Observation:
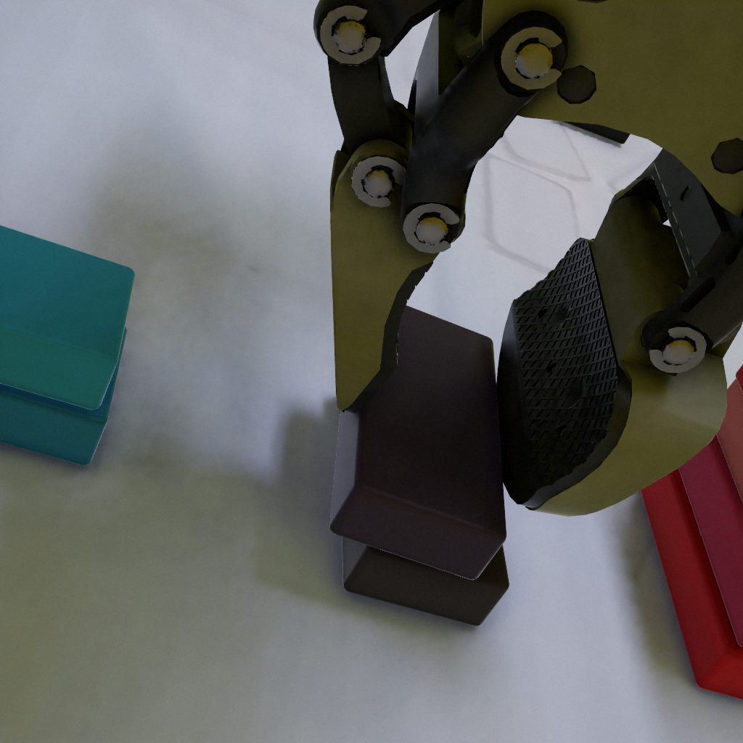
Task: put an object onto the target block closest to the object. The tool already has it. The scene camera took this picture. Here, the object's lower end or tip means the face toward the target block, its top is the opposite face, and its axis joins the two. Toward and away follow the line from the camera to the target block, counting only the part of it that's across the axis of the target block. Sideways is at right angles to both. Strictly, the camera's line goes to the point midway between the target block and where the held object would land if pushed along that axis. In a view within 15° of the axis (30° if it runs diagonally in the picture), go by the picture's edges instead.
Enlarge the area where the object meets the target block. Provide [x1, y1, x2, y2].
[190, 240, 610, 660]
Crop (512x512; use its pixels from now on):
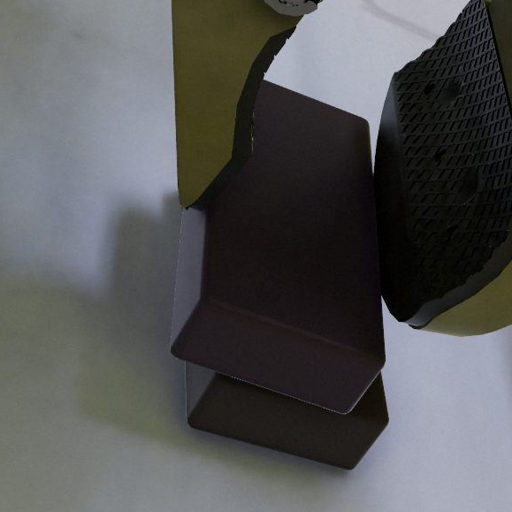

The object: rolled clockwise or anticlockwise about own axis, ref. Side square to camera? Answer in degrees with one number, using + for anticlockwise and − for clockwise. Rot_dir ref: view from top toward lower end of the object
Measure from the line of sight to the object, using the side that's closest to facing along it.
20

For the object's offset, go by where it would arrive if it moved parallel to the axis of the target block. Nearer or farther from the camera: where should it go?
farther

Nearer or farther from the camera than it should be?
nearer

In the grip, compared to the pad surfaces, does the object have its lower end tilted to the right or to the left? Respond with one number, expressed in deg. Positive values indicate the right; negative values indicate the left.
0

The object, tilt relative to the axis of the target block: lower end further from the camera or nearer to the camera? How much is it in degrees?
further, 1°

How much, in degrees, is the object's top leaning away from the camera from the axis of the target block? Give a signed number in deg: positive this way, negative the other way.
-1

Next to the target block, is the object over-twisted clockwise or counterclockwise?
clockwise
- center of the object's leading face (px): [262, 253]
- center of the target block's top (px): [292, 266]
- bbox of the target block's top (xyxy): [204, 130, 394, 426]
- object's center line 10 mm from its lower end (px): [289, 211]
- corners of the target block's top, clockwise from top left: [204, 130], [352, 178], [394, 426], [216, 376]
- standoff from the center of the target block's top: 4.1 mm
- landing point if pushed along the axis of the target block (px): [252, 270]
